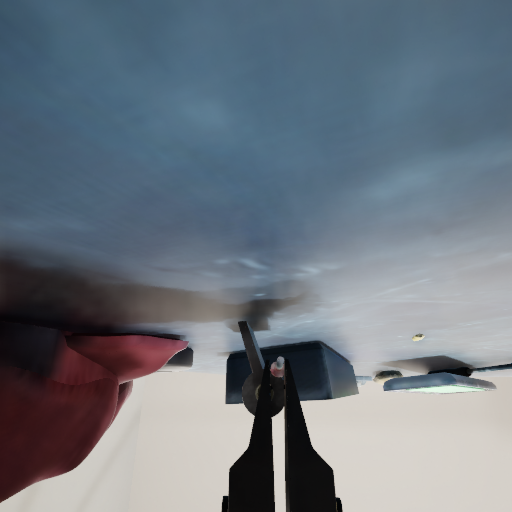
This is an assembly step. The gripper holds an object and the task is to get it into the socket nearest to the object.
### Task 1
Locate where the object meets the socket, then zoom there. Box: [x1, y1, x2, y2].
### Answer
[230, 330, 330, 430]
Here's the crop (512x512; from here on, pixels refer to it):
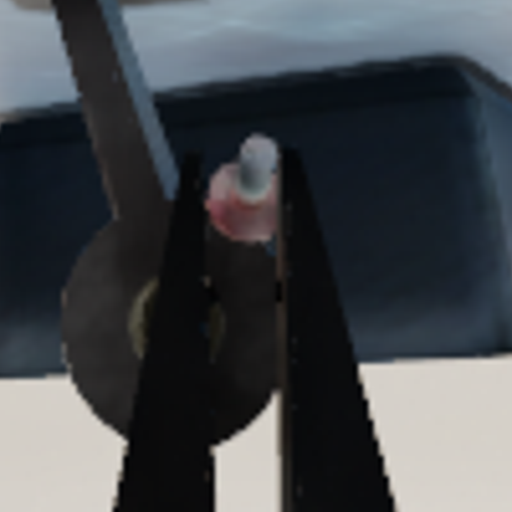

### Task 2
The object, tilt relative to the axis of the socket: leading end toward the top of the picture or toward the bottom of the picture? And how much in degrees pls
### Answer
down, 18°

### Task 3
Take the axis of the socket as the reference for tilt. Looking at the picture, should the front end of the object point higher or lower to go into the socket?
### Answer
higher

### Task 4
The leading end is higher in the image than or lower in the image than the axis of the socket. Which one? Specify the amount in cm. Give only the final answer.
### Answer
higher, 0.78 cm

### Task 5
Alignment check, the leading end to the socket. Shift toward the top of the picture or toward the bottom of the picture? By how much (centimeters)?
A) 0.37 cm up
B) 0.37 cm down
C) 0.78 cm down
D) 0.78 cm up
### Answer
C

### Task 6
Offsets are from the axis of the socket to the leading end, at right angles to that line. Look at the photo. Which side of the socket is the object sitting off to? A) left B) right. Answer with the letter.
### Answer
B

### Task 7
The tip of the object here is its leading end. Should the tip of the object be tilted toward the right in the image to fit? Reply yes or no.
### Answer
yes

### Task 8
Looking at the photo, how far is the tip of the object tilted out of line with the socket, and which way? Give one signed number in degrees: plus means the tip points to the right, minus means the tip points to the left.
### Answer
-8°

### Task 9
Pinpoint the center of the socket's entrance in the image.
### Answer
[176, 323]

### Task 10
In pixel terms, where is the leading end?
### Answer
[245, 209]

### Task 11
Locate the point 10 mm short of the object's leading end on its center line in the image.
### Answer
[258, 156]

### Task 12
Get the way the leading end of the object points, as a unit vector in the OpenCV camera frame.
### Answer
[-0.04, 0.64, 0.77]

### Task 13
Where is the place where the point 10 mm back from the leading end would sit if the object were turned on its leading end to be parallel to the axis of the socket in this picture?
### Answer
[239, 201]

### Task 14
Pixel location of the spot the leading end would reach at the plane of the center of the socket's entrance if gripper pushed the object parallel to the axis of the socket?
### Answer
[246, 211]

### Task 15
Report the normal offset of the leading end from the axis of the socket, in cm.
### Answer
0.95 cm
